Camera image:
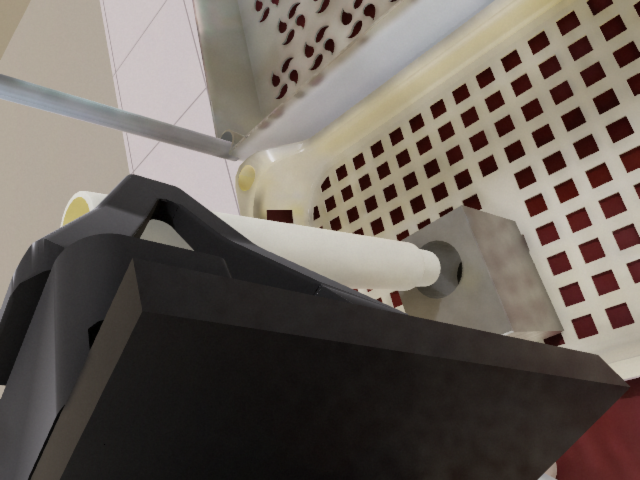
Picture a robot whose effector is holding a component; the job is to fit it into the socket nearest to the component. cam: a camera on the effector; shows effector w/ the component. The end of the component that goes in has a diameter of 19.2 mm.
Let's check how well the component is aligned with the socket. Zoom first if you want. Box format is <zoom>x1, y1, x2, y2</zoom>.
<zoom>270, 180, 510, 420</zoom>
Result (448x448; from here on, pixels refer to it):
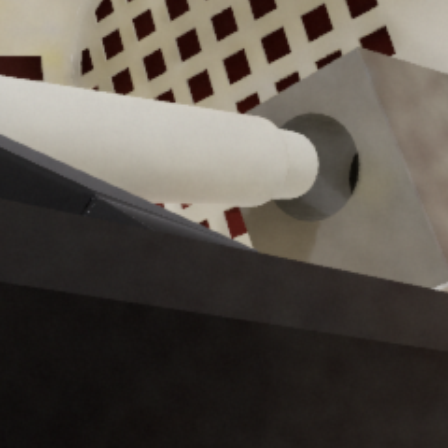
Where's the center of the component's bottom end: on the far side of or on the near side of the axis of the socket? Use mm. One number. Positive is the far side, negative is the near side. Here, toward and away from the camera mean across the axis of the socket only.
-2.5
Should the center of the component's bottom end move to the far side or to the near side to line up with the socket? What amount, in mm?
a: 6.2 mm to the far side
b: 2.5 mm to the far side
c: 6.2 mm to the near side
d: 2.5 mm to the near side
b
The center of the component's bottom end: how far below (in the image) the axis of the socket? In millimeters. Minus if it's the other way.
+0.2
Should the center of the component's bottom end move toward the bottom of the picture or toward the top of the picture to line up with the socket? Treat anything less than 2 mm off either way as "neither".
neither
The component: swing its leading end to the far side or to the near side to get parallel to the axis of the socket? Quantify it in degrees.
far side, 1°
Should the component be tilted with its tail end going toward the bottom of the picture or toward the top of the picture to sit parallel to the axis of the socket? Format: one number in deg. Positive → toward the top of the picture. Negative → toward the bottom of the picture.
+1
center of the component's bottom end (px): [289, 165]
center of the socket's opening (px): [310, 167]
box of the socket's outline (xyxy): [264, 112, 359, 222]
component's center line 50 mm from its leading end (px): [137, 149]
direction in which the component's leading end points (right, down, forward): [0.70, 0.09, 0.71]
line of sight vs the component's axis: 34°
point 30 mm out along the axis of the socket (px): [233, 156]
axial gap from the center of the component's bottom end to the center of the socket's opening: 12.3 mm
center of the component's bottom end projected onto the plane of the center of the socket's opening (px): [319, 169]
